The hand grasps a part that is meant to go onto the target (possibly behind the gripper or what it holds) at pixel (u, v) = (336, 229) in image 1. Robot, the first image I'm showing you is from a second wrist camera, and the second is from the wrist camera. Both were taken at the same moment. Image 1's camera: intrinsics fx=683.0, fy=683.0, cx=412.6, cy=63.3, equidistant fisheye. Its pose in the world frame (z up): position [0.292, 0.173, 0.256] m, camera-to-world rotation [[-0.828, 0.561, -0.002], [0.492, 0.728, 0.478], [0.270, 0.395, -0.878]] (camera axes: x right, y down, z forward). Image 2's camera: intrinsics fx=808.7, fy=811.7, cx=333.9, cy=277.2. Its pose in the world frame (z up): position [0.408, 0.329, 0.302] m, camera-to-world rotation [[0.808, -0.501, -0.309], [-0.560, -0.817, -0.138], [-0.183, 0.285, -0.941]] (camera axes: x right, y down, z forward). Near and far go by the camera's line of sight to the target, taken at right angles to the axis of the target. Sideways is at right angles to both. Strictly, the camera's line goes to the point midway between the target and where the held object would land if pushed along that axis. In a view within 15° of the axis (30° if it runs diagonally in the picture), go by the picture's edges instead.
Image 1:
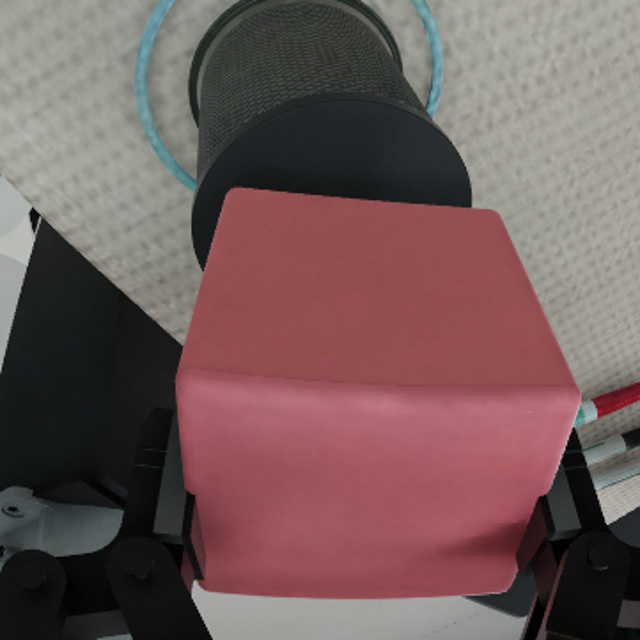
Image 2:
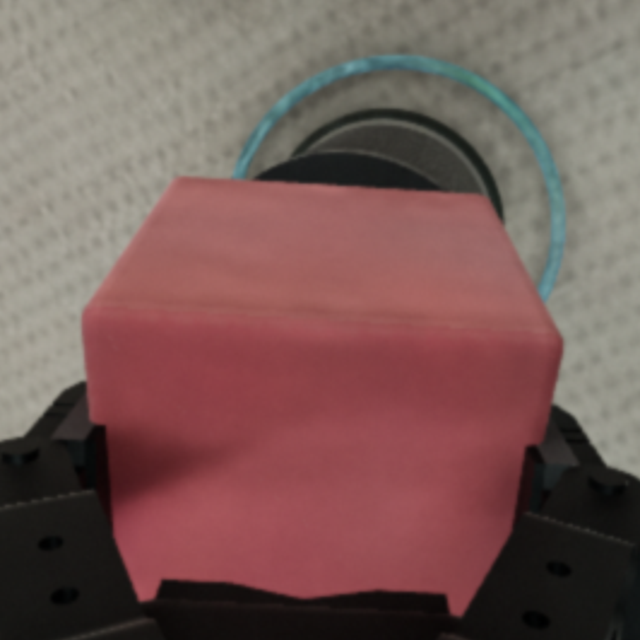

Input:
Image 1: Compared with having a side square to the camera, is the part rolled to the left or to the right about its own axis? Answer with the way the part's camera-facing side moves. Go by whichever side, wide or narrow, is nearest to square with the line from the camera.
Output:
right
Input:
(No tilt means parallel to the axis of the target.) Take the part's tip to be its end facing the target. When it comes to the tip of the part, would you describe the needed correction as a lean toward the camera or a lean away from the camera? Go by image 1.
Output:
Toward
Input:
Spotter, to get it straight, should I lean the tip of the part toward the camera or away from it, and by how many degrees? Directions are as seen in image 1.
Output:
Toward the camera, 8°
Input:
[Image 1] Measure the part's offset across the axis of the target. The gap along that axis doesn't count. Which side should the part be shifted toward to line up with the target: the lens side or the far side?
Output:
the lens side
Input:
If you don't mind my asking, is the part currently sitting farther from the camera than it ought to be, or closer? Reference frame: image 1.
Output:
farther
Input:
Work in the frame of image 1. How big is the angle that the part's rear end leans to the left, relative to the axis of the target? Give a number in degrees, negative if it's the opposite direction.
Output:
8
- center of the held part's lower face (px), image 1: [357, 312]
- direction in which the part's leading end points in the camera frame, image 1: [-0.11, -0.30, 0.95]
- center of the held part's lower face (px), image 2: [319, 324]
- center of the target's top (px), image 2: [341, 309]
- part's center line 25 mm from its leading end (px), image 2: [315, 378]
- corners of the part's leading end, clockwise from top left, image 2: [174, 166], [490, 194], [445, 461], [170, 439]
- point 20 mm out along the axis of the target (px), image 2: [327, 335]
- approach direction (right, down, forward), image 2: [0.18, -0.28, 0.94]
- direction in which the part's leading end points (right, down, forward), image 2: [0.01, -0.39, 0.92]
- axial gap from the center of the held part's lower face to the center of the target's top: 29 mm
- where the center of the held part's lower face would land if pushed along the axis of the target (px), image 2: [340, 287]
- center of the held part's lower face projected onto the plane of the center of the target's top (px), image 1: [336, 245]
